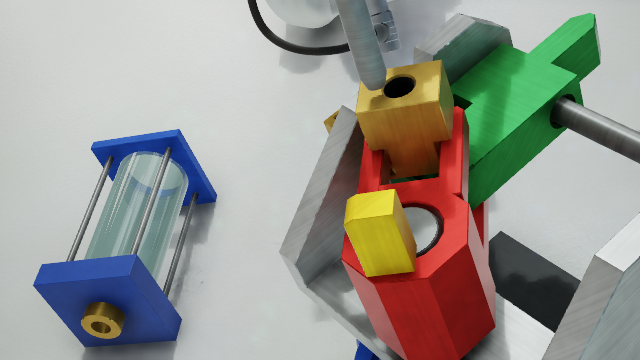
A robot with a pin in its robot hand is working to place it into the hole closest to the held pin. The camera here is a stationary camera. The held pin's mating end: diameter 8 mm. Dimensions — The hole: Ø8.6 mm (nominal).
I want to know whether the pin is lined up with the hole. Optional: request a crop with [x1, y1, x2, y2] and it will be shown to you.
[300, 0, 480, 180]
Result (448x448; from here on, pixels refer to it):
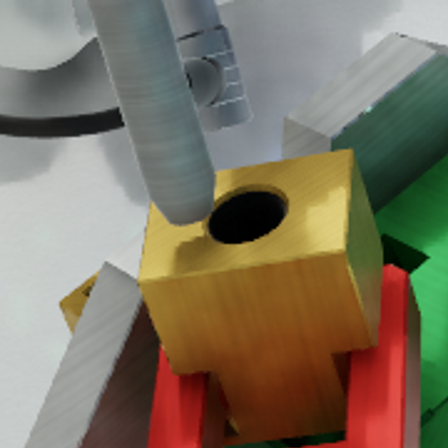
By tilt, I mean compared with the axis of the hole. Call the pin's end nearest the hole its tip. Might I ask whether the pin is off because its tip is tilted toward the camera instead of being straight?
Yes
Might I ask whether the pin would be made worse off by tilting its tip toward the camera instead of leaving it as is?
Yes
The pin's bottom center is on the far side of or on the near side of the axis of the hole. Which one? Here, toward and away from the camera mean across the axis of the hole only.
near side
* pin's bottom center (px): [191, 217]
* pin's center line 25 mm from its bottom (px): [126, 6]
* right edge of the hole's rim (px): [282, 200]
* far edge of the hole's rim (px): [236, 191]
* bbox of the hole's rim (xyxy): [208, 188, 283, 240]
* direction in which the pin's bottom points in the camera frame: [0.30, 0.88, 0.37]
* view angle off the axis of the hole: 52°
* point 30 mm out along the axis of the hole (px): [171, 2]
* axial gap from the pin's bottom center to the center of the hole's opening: 4 mm
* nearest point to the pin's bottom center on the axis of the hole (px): [236, 189]
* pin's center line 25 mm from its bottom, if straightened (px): [126, 41]
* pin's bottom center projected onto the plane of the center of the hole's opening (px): [200, 242]
